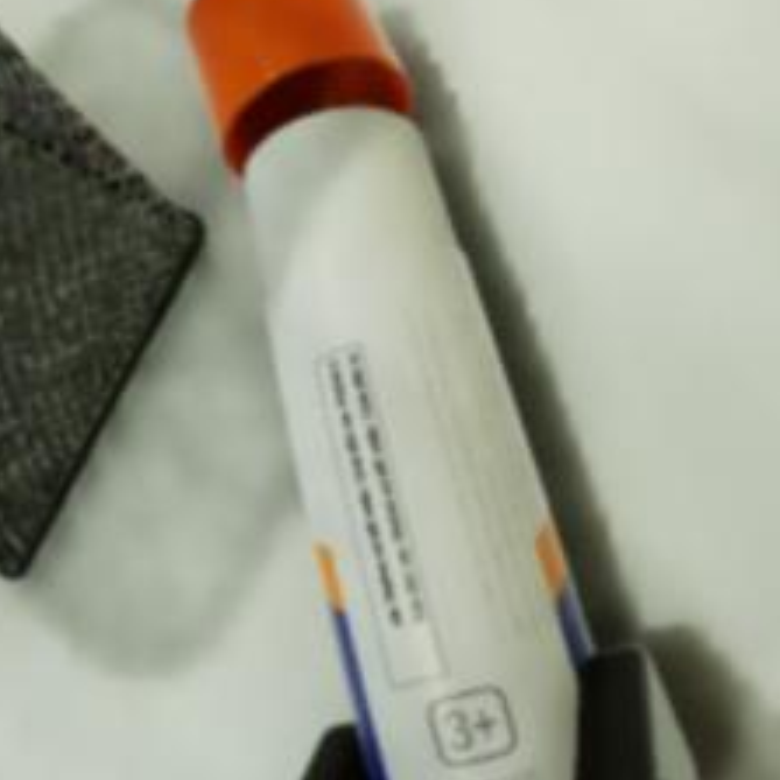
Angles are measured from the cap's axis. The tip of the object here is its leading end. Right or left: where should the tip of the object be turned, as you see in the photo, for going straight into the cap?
left

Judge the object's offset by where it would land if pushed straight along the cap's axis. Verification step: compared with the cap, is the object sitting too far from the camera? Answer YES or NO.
YES

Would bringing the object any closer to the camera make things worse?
No

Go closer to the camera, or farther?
Closer.
